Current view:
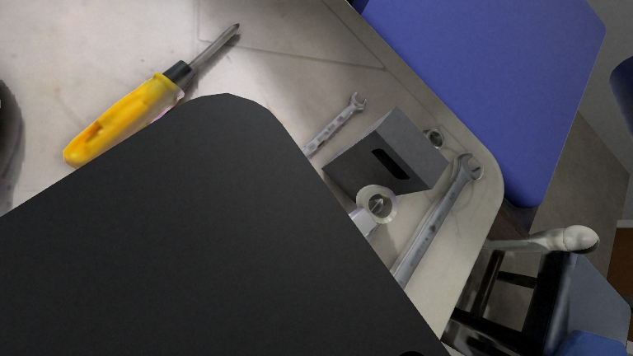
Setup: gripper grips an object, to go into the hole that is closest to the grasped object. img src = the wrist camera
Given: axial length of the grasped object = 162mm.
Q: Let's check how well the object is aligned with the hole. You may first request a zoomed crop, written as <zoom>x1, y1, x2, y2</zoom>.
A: <zoom>330, 130, 450, 250</zoom>
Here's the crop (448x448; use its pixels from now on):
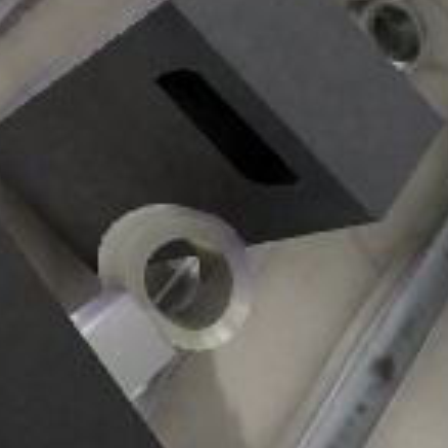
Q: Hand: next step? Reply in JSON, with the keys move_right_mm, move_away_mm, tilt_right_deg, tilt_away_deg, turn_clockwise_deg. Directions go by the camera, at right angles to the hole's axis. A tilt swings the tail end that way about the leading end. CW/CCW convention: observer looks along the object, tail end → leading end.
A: {"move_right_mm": -10.1, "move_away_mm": -13.3, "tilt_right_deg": 12, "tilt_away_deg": -6, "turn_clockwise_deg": 0}
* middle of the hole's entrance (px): (224, 129)
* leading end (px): (229, 233)
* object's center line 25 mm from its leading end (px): (113, 330)
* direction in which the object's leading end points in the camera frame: [0.79, -0.58, 0.19]
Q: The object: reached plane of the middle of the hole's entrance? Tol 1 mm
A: no
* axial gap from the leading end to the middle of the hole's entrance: 6.6 mm
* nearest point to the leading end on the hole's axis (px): (201, 158)
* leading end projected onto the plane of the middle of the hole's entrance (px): (250, 205)
